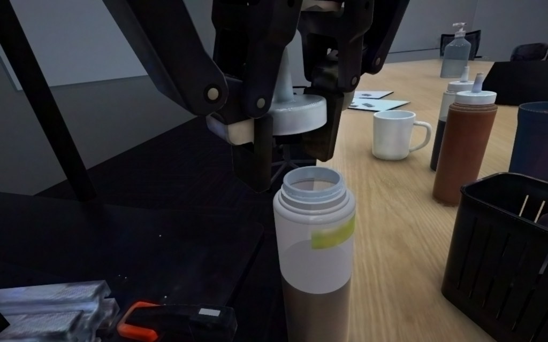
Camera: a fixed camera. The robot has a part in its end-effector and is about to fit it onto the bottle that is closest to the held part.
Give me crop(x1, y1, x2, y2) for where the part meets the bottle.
crop(160, 10, 400, 250)
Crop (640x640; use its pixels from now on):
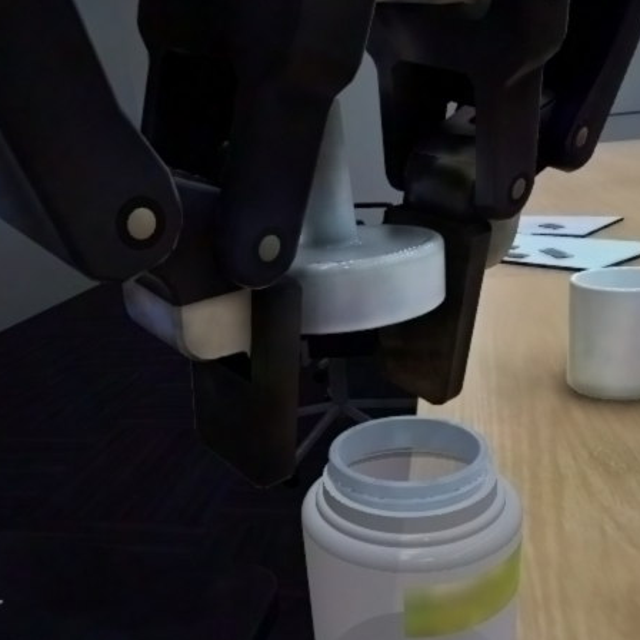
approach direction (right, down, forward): [0.09, 0.91, 0.41]
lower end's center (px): (334, 302)

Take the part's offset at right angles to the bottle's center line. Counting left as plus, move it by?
-12.9 mm

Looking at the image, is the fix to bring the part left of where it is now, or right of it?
The fix is to bring it right.

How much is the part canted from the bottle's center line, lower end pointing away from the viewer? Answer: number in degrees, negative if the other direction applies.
1
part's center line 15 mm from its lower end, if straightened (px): (328, 217)
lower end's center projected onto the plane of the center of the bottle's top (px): (346, 466)
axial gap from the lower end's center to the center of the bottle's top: 34.4 mm
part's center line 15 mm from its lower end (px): (328, 217)
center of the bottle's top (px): (407, 446)

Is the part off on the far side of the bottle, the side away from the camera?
No

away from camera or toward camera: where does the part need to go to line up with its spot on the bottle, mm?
away from camera, 7.8 mm
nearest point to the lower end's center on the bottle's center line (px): (402, 287)
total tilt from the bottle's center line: 1°
